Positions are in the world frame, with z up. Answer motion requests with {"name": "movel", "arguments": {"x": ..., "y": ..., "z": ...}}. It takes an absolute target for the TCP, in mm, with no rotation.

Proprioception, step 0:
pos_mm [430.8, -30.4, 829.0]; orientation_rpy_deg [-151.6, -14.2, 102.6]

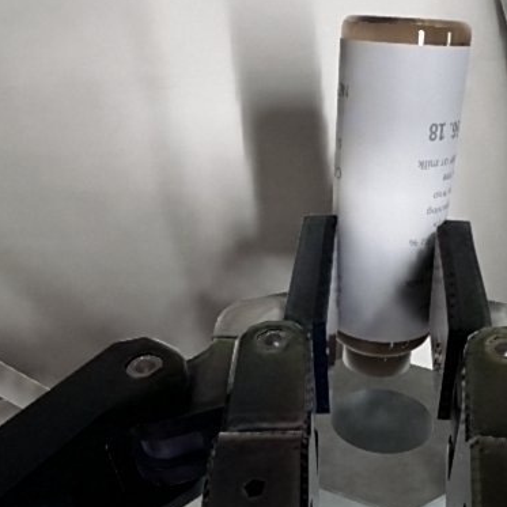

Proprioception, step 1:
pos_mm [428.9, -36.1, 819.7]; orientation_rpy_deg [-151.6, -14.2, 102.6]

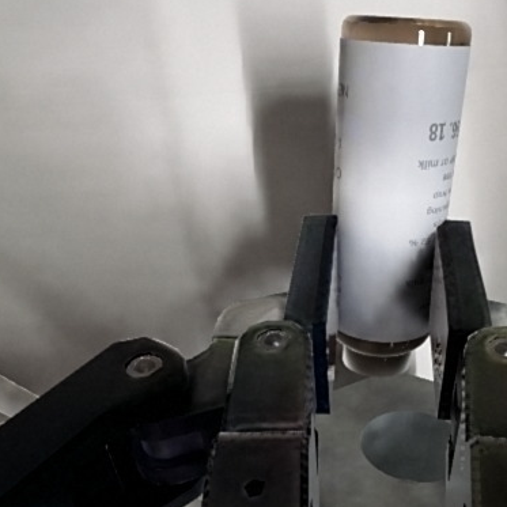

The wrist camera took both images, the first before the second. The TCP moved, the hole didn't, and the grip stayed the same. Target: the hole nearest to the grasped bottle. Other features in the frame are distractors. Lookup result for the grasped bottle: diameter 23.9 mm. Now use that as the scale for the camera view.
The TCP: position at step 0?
[430.8, -30.4, 829.0]
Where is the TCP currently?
[428.9, -36.1, 819.7]
